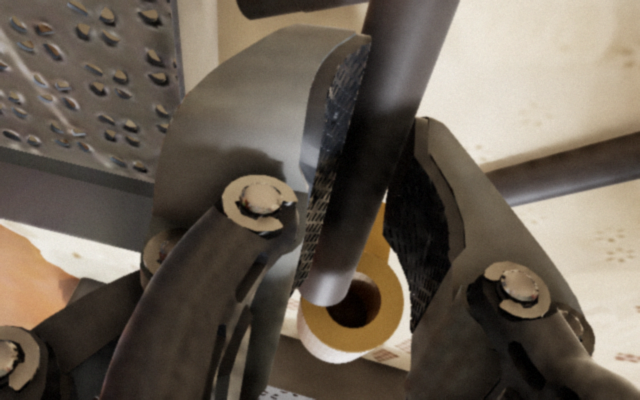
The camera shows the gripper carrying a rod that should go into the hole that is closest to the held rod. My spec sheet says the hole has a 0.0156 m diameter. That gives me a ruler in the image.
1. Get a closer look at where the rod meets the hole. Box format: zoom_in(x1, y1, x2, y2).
zoom_in(160, 150, 410, 400)
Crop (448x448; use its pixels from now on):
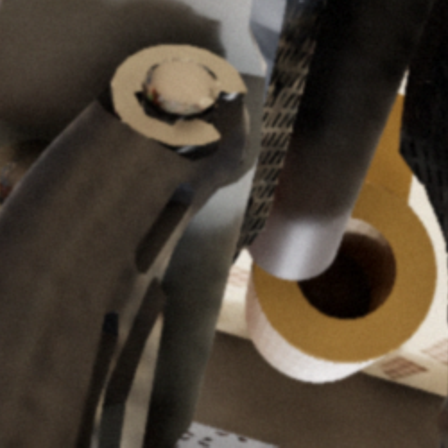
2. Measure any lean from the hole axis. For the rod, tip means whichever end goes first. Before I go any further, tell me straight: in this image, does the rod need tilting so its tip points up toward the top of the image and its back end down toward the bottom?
Yes
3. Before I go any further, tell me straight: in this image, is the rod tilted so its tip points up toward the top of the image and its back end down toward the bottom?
No
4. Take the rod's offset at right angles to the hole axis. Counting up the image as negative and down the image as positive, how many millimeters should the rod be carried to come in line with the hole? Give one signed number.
+3 mm
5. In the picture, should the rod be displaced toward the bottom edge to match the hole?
Yes
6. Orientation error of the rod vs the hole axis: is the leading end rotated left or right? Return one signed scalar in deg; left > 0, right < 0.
7
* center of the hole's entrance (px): (345, 267)
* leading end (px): (290, 240)
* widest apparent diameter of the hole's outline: 103 px
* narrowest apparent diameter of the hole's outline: 100 px
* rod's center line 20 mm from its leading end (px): (316, 158)
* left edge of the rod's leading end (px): (243, 237)
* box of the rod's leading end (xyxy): [243, 201, 336, 281]
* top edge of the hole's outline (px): (344, 217)
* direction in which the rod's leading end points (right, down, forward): [-0.17, 0.65, 0.74]
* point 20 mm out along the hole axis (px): (362, 244)
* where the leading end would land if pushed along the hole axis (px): (286, 250)
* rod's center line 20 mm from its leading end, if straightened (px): (300, 213)
